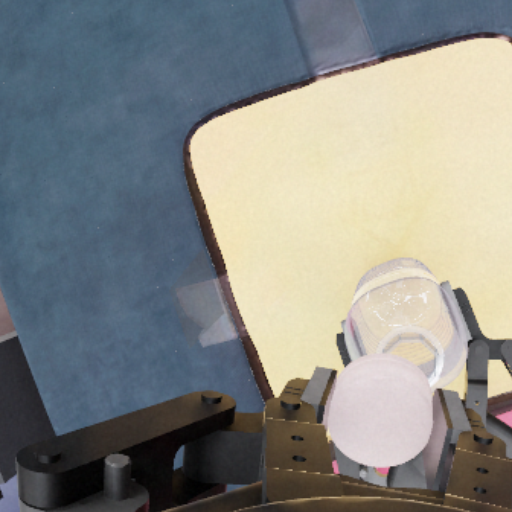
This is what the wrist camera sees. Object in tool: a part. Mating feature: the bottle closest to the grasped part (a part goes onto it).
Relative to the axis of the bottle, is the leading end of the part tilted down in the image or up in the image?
up

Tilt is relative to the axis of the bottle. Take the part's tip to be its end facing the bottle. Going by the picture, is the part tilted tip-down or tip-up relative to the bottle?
tip-up

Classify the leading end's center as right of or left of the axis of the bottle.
left

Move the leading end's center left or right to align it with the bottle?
right

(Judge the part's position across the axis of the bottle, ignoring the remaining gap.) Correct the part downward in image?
Yes

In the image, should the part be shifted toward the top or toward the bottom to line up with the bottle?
Toward the bottom

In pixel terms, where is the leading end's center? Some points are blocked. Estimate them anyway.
(382,398)

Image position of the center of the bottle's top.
(410,367)

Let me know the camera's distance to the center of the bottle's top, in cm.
26.4 cm

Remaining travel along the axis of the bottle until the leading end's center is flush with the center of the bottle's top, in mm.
Hard to tell from this far: about 46 to 74 mm. A closer look would settle it.

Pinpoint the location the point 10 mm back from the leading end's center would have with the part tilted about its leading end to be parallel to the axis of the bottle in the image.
(382,408)

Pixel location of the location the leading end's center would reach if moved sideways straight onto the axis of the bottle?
(420,422)

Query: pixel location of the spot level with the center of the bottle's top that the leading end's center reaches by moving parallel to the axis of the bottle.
(382,349)
